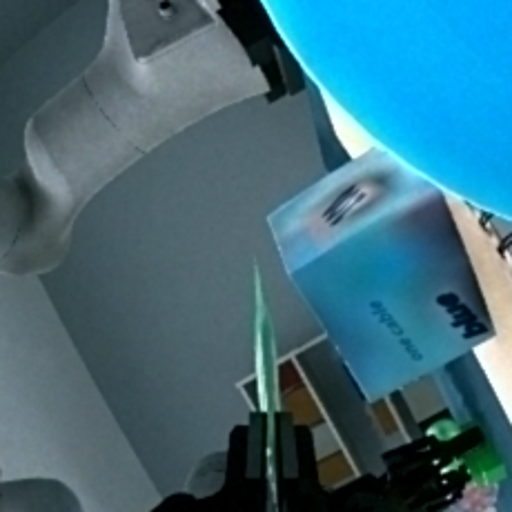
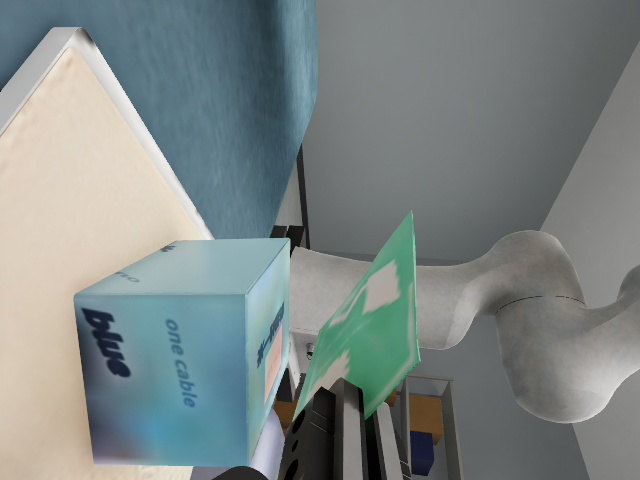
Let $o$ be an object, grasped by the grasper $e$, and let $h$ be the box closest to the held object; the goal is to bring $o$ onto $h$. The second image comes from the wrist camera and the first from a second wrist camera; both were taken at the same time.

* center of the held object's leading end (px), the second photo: (336, 332)
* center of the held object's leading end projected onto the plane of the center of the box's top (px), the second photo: (265, 326)
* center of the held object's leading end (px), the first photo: (277, 369)
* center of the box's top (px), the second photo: (273, 335)
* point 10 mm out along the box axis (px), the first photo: (298, 315)
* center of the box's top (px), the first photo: (317, 304)

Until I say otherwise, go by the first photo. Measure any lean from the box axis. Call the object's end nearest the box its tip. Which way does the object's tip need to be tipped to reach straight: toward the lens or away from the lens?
Toward the lens, by 13.1°.

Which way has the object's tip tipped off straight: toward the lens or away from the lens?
Away from the lens, by 13.1°.
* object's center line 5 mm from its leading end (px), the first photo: (266, 370)
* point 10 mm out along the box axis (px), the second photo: (294, 337)
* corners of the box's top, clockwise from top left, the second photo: (291, 237), (289, 361), (249, 469), (246, 291)
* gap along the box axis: 0.030 m
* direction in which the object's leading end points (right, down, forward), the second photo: [-0.86, -0.50, -0.05]

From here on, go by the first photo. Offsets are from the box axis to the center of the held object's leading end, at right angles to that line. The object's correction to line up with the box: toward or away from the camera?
Away

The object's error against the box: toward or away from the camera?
Toward

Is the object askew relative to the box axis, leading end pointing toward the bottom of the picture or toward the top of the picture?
down
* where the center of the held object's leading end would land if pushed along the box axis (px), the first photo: (334, 336)

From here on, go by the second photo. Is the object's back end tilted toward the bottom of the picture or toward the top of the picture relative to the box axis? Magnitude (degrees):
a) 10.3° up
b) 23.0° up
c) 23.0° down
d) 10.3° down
c

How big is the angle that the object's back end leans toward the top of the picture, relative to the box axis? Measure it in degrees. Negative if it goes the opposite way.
-23.0
